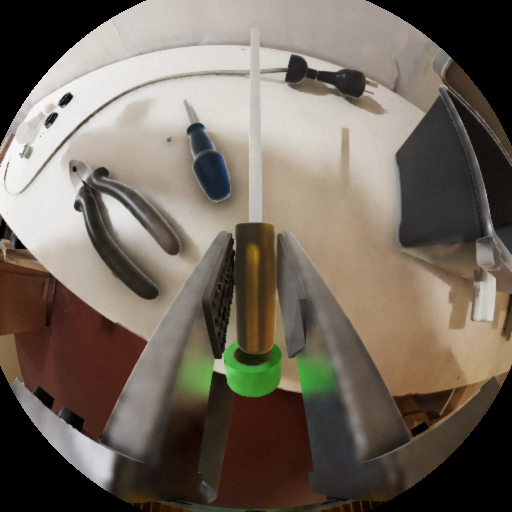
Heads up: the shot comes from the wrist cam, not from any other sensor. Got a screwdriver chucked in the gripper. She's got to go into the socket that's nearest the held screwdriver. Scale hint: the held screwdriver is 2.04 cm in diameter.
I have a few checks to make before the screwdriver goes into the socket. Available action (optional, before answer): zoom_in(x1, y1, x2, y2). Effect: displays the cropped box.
zoom_in(190, 200, 380, 390)
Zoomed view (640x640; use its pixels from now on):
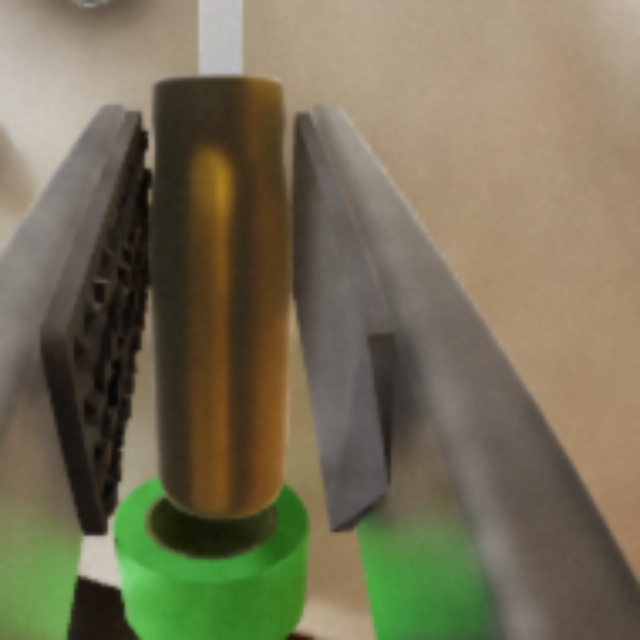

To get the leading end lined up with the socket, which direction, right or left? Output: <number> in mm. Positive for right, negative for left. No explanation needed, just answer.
-2.0

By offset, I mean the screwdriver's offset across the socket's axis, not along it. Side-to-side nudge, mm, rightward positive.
-2.0 mm

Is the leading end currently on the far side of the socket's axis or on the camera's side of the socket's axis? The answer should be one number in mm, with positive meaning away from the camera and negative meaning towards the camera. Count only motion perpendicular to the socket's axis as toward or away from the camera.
-4.2

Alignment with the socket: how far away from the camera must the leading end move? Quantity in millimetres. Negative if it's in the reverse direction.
4.2
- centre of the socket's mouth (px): [210, 517]

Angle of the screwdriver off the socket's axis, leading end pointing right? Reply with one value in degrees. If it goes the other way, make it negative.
-1

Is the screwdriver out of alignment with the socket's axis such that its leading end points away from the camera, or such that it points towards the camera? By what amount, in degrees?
towards, 2°
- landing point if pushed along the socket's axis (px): [223, 532]
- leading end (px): [221, 495]
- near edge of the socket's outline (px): [211, 557]
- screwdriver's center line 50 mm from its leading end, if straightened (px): [210, 187]
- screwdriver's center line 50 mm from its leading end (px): [218, 186]
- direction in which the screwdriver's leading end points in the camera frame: [0.01, 0.99, 0.13]
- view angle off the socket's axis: 52°
